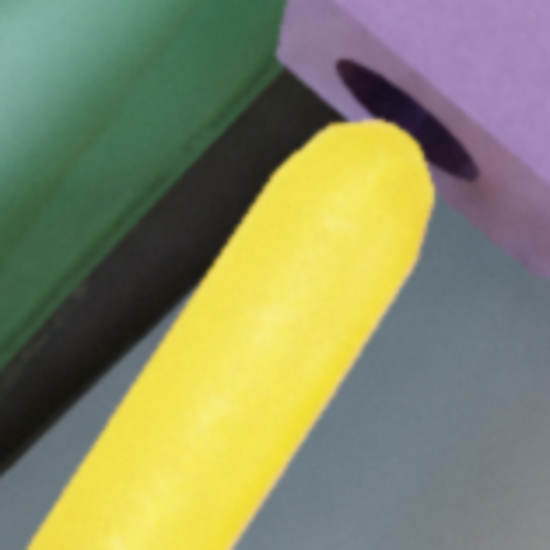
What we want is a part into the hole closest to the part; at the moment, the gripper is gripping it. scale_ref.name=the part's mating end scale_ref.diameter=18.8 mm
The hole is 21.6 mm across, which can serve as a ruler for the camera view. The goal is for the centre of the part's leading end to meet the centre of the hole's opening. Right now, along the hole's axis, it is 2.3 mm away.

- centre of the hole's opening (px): (406, 122)
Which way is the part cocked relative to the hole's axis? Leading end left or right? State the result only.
left
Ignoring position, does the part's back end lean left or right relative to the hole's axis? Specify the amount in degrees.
right, 4.7 degrees
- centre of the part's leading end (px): (397, 139)
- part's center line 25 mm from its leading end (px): (277, 314)
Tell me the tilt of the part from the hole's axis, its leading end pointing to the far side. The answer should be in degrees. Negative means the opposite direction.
+8.5
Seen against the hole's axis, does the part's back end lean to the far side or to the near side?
near side
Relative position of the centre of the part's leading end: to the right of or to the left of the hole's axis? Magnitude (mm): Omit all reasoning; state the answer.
right, 0.5 mm
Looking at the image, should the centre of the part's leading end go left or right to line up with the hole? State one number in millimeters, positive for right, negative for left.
-0.5
